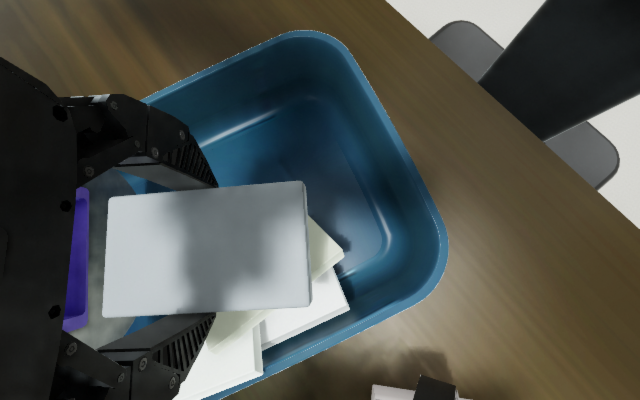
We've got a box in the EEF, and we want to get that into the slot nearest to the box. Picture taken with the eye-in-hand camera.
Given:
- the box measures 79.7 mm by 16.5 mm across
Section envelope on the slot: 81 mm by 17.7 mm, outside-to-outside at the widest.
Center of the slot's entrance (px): x=73, y=255
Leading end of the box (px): x=113, y=255
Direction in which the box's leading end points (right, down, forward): [-0.99, 0.08, 0.07]
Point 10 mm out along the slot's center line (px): x=87, y=253
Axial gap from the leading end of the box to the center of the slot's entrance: 0.0240 m
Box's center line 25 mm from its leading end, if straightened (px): x=147, y=250
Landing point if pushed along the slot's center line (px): x=81, y=259

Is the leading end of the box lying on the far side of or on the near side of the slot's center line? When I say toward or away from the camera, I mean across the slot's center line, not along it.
Far side

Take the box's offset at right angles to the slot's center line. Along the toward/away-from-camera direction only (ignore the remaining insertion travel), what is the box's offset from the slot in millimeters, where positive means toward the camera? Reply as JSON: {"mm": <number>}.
{"mm": -5.0}

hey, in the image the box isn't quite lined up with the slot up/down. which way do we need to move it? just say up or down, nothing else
up

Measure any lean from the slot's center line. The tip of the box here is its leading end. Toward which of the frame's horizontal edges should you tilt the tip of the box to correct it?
Toward the bottom edge

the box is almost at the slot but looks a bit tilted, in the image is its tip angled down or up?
its tip is angled up.

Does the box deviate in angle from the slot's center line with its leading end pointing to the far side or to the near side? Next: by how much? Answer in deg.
0°

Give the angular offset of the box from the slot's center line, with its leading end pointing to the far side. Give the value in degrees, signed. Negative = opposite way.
0
